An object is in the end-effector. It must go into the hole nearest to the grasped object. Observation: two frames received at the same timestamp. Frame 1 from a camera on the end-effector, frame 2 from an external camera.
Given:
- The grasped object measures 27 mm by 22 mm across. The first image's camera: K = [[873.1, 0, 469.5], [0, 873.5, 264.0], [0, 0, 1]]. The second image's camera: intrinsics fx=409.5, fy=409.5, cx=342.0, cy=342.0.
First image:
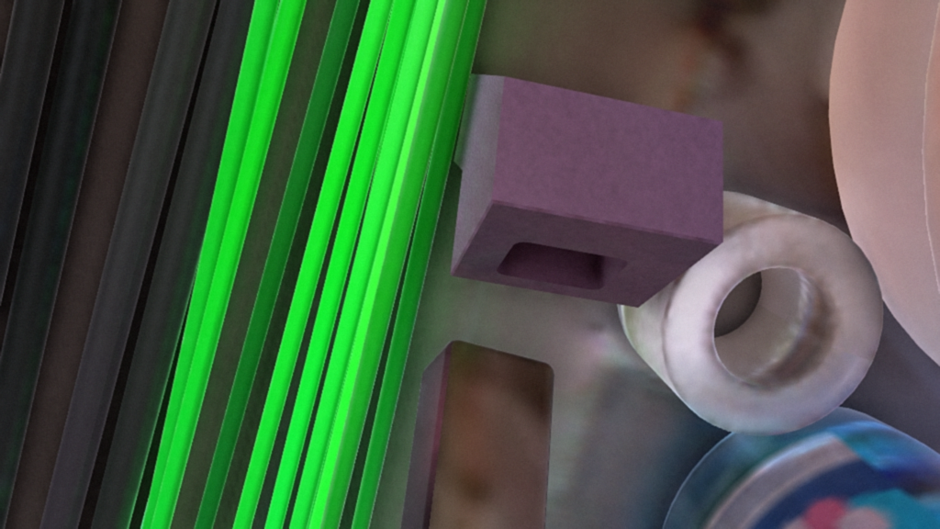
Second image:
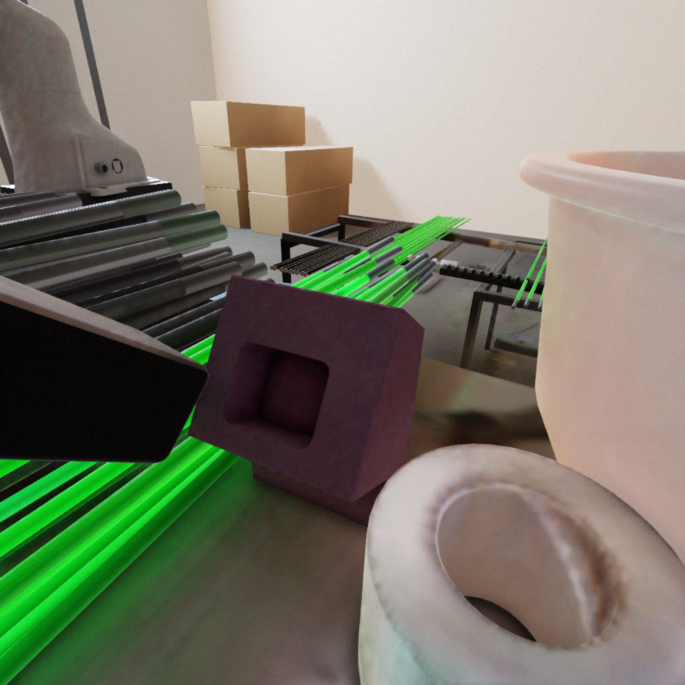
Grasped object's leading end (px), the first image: (488, 363)
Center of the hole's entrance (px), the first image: (560, 267)
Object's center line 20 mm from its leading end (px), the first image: (479, 444)
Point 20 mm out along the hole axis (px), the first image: (554, 345)
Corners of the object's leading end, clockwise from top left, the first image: (451, 333), (556, 361), (520, 390), (422, 366)
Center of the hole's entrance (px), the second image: (273, 393)
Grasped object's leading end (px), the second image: (153, 393)
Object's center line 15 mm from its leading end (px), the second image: (93, 380)
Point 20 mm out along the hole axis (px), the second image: (227, 391)
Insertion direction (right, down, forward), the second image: [0.36, 0.13, 0.93]
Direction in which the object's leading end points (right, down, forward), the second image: [0.34, 0.28, 0.90]
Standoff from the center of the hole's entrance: 25.8 mm
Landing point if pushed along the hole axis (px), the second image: (225, 395)
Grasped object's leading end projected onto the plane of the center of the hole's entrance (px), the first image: (497, 263)
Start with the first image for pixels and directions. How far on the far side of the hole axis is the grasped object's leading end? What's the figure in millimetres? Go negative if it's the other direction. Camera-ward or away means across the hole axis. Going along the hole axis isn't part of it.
+1.0
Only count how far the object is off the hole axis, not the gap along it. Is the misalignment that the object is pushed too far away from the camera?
Yes
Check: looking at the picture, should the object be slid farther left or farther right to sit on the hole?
Farther right
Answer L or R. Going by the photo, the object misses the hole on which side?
L
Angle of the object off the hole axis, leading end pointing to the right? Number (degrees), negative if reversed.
0
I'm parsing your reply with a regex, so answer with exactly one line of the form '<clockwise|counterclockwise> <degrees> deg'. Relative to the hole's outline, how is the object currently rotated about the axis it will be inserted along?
clockwise 8 deg
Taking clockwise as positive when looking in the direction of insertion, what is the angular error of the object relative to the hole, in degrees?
8°
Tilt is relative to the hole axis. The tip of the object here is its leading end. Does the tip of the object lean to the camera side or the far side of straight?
It leans to the far side, by 9°.
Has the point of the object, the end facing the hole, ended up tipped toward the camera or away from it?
Away from it
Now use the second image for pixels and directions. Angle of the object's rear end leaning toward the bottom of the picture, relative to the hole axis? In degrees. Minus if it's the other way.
-9
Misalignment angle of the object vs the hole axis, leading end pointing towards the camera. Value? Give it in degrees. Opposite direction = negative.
0
